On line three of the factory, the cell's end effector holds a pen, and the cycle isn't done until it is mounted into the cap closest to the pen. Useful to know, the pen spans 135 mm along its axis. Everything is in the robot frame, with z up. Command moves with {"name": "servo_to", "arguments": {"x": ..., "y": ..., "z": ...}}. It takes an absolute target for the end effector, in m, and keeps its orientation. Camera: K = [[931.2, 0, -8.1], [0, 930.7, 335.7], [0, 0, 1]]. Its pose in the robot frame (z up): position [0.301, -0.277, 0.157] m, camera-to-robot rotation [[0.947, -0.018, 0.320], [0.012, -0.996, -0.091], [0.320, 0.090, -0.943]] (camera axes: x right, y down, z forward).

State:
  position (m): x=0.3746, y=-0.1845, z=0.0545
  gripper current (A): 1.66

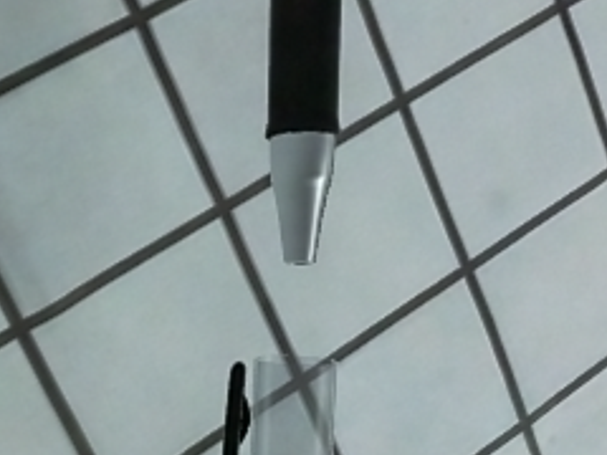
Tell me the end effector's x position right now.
0.3746
